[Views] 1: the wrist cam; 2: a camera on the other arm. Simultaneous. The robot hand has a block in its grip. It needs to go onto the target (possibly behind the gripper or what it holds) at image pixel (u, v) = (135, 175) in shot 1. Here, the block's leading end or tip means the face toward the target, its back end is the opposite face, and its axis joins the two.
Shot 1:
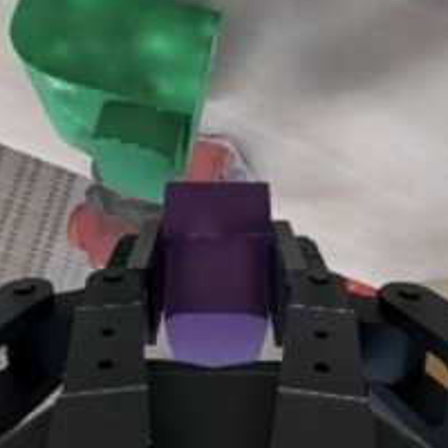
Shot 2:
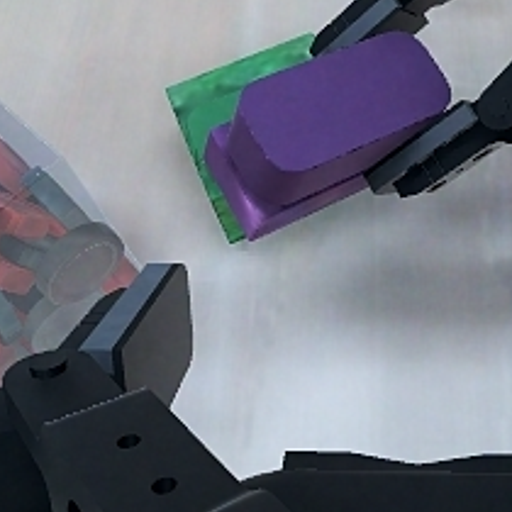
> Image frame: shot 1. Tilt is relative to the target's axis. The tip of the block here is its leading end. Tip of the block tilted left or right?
Left
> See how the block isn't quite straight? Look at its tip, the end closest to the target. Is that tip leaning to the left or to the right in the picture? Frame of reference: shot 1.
Left
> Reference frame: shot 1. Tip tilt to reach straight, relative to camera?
17° toward the camera.
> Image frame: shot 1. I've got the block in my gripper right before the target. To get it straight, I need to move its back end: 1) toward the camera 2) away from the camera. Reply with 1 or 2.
2
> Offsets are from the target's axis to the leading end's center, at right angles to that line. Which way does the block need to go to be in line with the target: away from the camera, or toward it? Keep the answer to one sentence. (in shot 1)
It needs to go away from the camera.
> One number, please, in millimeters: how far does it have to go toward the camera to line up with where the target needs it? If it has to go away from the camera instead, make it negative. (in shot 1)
-5.4 mm
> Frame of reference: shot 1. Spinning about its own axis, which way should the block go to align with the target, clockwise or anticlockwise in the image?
It should go clockwise.
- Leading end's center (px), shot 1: (216, 233)
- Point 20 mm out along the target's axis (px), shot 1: (119, 229)
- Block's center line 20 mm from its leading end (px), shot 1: (216, 288)
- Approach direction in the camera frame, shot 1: [0.23, -0.93, 0.27]
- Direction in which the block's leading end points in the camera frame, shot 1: [0.01, -0.86, 0.51]
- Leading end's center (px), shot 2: (315, 160)
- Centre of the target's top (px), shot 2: (271, 110)
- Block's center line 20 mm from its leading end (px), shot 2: (331, 130)
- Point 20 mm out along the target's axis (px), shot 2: (262, 76)
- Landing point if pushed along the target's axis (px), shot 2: (318, 181)
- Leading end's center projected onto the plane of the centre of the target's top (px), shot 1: (225, 195)
